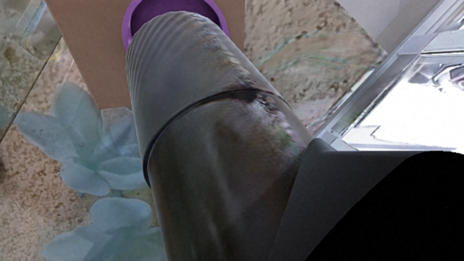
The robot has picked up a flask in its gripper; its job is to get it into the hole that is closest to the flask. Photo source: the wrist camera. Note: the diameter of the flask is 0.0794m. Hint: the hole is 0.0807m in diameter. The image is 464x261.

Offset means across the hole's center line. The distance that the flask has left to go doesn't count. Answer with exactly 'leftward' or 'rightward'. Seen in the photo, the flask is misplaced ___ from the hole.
rightward

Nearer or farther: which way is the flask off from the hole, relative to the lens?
Farther

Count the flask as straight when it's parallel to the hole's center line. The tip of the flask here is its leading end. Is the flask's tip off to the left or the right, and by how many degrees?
The left, 10°
